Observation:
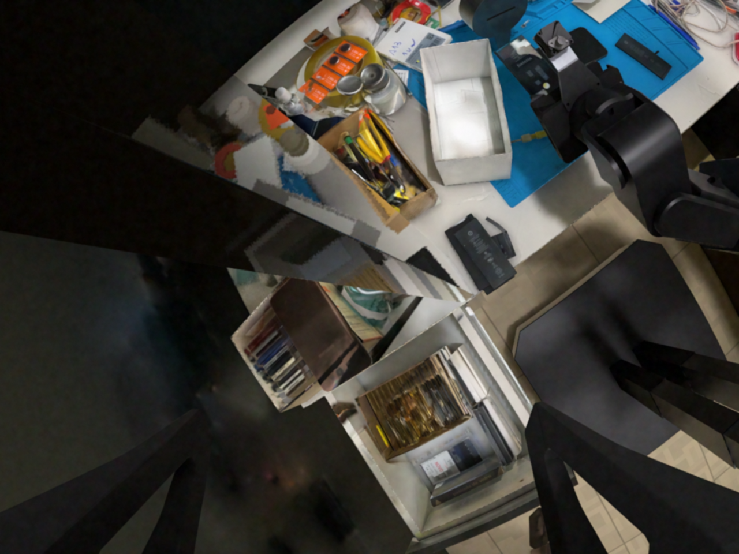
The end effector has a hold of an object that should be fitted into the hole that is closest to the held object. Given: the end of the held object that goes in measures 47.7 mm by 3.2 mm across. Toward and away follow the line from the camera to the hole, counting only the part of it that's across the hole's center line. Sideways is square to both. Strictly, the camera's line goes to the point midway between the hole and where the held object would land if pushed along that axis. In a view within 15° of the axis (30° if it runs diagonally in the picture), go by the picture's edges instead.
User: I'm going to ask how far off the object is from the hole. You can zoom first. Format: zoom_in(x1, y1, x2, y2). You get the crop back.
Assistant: zoom_in(450, 0, 600, 150)
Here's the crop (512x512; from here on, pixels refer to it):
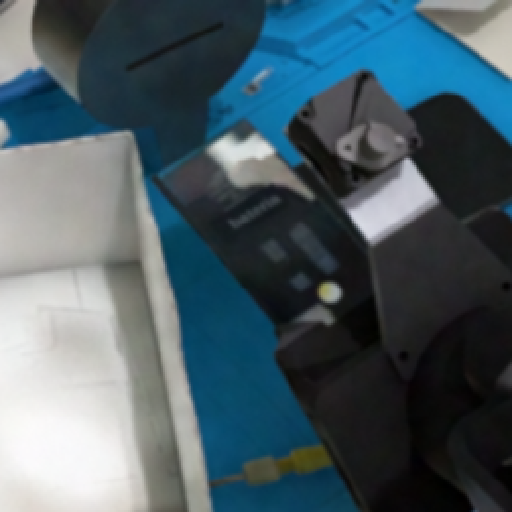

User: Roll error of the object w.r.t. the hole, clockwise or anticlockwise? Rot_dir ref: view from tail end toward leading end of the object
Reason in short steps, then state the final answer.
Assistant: Across its leading end, its midline runs from [150, 177] to [243, 119]
Matched to the hole, that would run from [149, 172] to [244, 124]
So it's rolled about 8° anticlockwise
Answer: Anticlockwise

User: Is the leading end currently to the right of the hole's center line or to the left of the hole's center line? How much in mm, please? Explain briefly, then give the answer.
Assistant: Leading end at [197, 147], hole at [175, 45]
Gap along the axis ≈ 45.9 mm
Pushed straight in, it lands at [130, 77]
Its miss has a component of 53.8 px to the left
Scale that way ≈ 2.33 px/mm
Offset = 53.8 / 2.33 = 23.1 mm
Answer: Left, 23.1 mm

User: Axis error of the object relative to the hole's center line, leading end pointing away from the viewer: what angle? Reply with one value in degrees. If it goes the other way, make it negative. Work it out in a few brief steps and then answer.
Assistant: If it were straight, the object would be seen about 58° from end-on
It's seen about 59° from end-on
Its tail end leans 59 - 58 = 1° away from the viewer, so its leading end points toward the viewer
Answer: -1

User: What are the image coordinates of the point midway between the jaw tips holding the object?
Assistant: [337, 305]

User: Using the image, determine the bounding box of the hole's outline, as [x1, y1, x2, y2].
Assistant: [125, 20, 223, 72]

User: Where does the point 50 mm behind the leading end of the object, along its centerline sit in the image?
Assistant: [275, 234]

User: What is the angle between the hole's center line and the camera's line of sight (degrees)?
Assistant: 55°

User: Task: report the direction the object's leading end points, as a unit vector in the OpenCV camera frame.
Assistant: [-0.43, -0.87, 0.22]

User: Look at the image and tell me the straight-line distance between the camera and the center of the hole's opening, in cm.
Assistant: 57.1 cm

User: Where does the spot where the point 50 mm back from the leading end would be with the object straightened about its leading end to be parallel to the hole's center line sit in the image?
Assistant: [274, 234]
